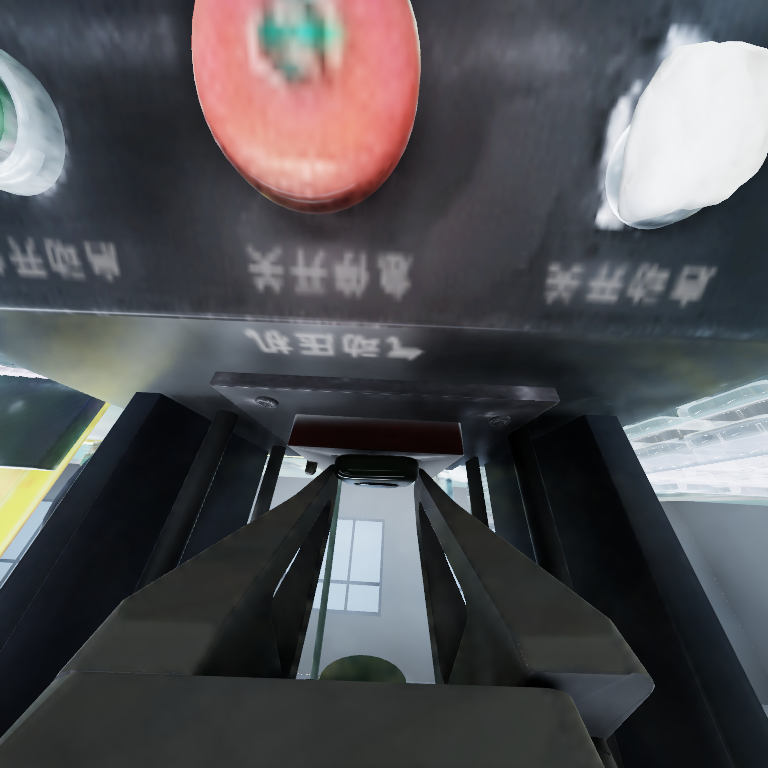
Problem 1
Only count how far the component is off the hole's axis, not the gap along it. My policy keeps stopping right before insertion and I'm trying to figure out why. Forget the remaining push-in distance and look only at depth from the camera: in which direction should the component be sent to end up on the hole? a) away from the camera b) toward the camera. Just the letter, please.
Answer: a
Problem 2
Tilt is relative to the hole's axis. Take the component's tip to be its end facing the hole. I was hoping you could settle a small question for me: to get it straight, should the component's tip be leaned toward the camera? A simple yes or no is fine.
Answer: No
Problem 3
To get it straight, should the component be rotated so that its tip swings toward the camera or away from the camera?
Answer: Away from the camera
